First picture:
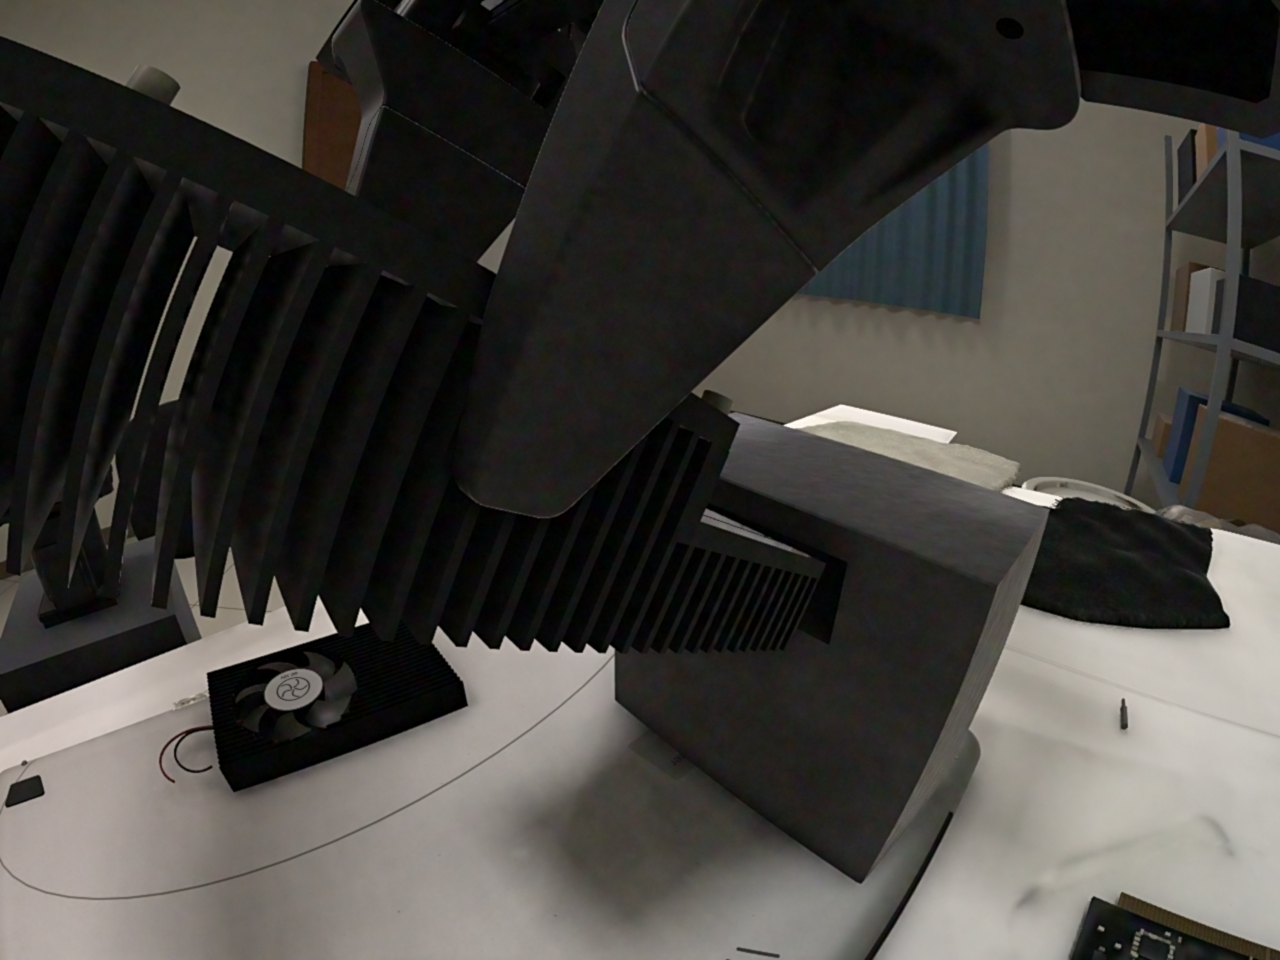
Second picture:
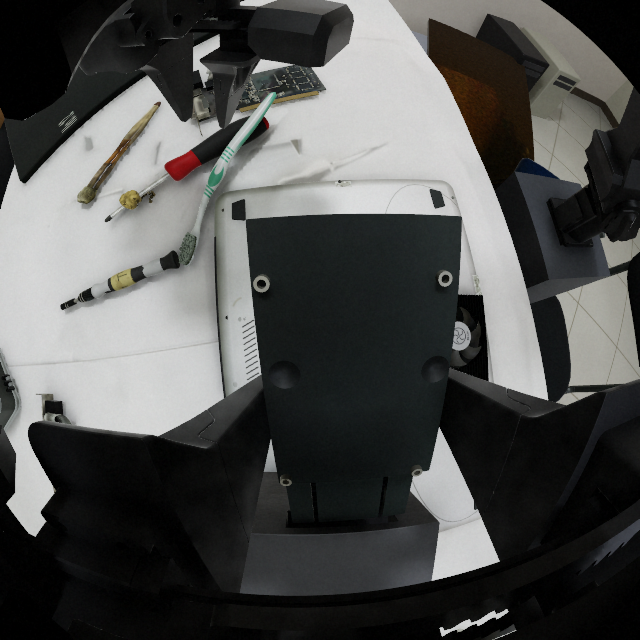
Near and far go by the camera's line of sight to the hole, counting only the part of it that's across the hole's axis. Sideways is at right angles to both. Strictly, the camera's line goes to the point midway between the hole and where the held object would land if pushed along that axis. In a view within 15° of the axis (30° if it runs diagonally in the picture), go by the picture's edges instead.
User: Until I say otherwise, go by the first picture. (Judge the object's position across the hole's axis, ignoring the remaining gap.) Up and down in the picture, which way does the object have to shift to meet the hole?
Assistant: Down
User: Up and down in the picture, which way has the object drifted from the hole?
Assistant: Up
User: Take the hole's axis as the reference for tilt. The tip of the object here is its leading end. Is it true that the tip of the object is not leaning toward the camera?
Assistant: Yes
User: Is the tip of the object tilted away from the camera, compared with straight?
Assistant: Yes
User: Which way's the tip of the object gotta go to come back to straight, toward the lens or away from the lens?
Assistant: Toward
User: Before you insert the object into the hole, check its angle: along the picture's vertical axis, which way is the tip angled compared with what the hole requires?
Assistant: Down
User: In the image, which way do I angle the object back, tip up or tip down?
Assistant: Tip up
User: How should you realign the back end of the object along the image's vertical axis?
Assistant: Tilt it down
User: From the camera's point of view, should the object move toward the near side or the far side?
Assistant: Toward the near side.
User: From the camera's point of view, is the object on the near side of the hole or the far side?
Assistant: The far side.
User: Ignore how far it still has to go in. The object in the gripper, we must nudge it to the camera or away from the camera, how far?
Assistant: To the camera, 1.1 mm.
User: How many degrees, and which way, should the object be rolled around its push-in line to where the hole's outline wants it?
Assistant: 1.5° counterclockwise.
